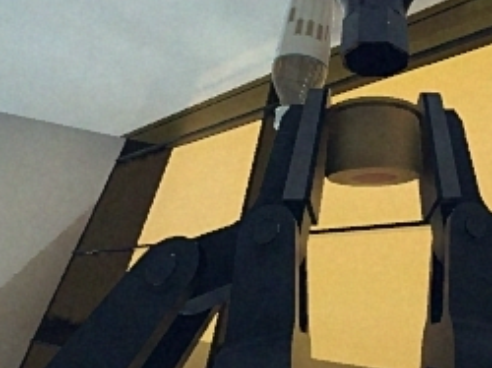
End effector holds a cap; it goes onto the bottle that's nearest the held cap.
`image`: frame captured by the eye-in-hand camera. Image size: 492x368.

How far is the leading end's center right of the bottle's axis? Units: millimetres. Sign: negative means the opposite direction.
0
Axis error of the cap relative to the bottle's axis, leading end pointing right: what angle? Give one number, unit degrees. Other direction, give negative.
0
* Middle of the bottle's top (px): [375, 61]
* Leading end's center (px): [374, 117]
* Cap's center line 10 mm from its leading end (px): [374, 146]
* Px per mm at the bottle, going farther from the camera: 1.5
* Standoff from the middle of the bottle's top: 20 mm
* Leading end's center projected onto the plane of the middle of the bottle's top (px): [375, 66]
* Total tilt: 0 degrees
